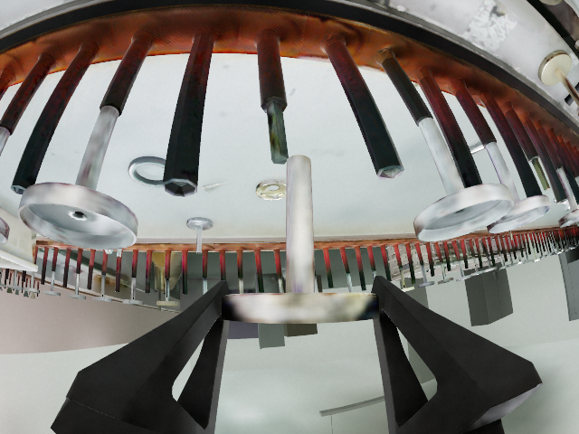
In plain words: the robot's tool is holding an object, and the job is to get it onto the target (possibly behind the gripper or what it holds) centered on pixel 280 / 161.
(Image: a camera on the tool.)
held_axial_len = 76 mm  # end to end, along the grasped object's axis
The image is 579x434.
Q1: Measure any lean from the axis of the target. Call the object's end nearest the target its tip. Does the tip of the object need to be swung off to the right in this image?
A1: No.
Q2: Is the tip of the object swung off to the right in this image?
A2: Yes.
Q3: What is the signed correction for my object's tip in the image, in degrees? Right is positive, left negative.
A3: -4.7°
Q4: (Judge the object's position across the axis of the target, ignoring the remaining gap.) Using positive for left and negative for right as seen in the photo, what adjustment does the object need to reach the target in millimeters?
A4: +9.3 mm
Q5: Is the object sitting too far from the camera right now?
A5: No
